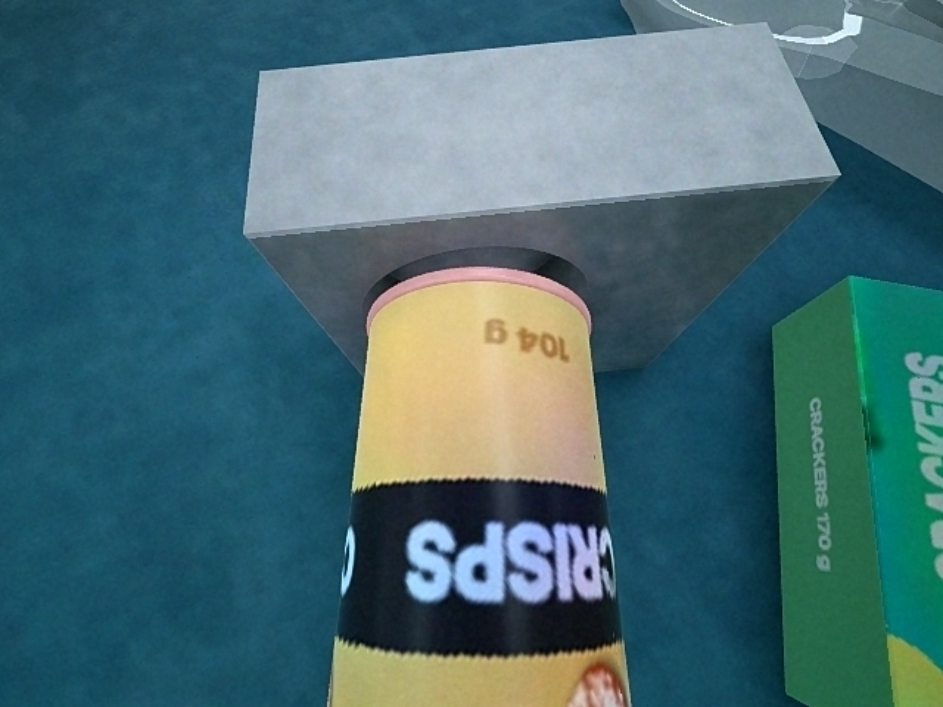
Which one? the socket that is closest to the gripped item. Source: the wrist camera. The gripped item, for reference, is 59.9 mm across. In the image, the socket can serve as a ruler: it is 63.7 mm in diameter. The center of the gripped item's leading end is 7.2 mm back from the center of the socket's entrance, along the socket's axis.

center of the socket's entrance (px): (476, 311)
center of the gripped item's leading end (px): (478, 330)
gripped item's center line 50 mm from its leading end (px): (478, 523)
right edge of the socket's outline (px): (586, 298)
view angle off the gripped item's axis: 62 deg
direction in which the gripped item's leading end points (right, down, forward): [0.01, -0.91, 0.42]
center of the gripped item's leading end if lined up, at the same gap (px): (478, 334)
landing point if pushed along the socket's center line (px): (475, 306)
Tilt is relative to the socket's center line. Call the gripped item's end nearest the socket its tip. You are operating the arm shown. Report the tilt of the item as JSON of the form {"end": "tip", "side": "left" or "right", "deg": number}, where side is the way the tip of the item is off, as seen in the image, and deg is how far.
{"end": "tip", "side": "right", "deg": 5}
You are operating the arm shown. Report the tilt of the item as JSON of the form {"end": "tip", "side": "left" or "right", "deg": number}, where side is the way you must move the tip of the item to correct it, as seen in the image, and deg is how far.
{"end": "tip", "side": "left", "deg": 5}
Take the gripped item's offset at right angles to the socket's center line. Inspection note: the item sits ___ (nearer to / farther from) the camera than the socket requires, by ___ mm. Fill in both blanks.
Nearer to, 2.8 mm
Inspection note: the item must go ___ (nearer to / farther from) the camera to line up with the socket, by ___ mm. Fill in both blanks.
Farther from, 2.8 mm
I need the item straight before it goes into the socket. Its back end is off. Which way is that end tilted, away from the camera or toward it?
Toward the camera.
